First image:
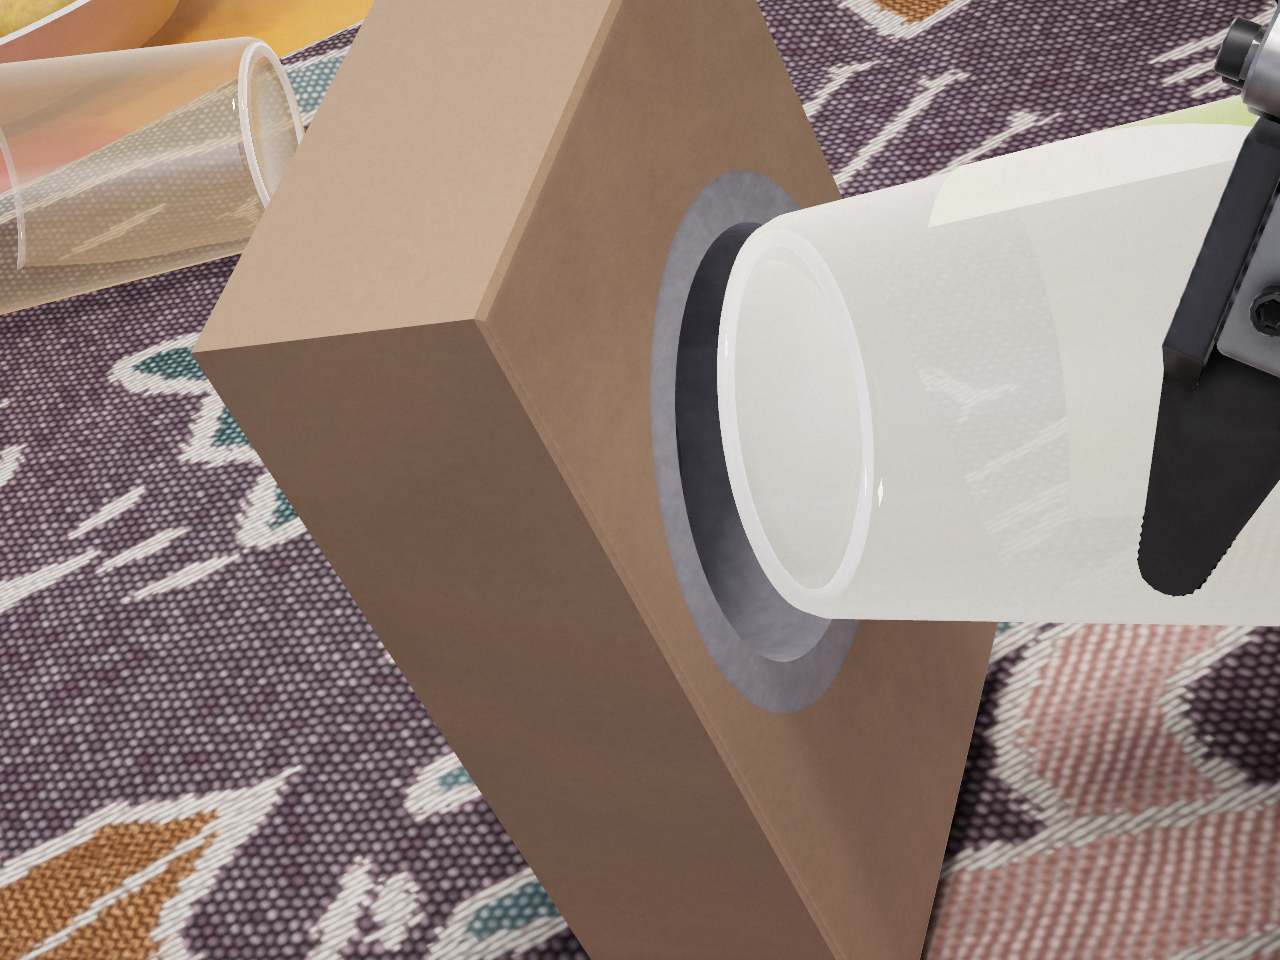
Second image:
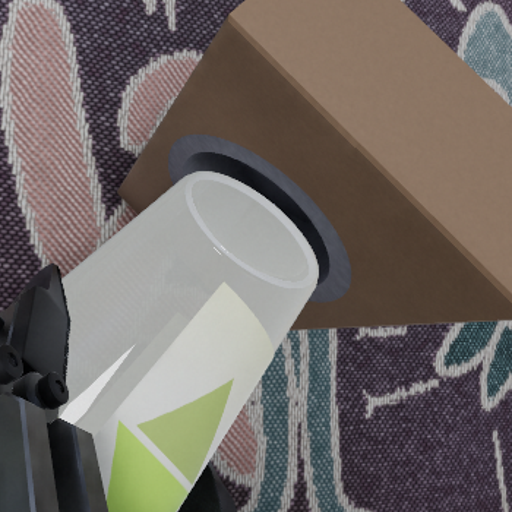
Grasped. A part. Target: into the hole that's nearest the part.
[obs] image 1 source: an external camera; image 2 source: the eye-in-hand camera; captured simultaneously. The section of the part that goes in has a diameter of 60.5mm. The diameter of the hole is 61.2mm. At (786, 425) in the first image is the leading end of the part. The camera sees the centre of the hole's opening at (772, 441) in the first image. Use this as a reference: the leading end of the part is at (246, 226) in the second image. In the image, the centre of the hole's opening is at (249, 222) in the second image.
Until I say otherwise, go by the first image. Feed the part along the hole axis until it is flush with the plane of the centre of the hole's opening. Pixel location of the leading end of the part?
(764, 427)
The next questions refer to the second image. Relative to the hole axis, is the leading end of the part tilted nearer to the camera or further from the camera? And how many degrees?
Nearer, 1°
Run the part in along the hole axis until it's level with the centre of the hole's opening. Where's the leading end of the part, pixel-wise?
(252, 219)
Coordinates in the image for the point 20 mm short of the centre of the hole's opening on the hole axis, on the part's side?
(212, 261)
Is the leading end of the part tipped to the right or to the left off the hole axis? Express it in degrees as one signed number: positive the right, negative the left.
-3
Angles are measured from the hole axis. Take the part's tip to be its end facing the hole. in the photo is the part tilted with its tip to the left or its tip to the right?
left
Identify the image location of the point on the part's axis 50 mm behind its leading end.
(151, 339)
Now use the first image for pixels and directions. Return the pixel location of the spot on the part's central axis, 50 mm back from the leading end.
(1141, 377)
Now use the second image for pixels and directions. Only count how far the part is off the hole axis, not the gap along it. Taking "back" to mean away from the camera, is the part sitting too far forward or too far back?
too far forward
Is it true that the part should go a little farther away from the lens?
Yes
